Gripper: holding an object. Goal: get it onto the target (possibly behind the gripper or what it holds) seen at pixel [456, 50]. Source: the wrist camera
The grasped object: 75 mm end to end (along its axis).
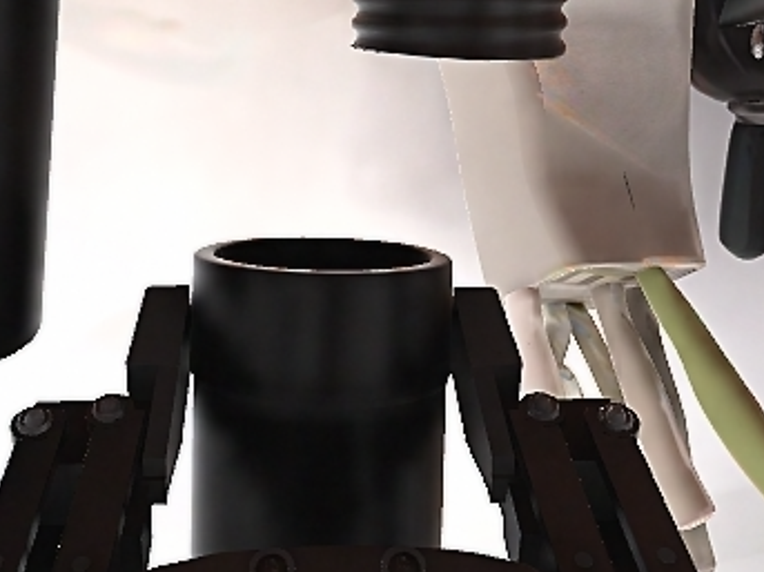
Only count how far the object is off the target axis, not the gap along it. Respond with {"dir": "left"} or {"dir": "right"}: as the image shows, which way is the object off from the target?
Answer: {"dir": "left"}
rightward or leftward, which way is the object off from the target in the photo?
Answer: leftward
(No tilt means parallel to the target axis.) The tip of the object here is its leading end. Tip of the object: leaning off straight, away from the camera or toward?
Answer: Away
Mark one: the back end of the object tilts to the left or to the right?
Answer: right
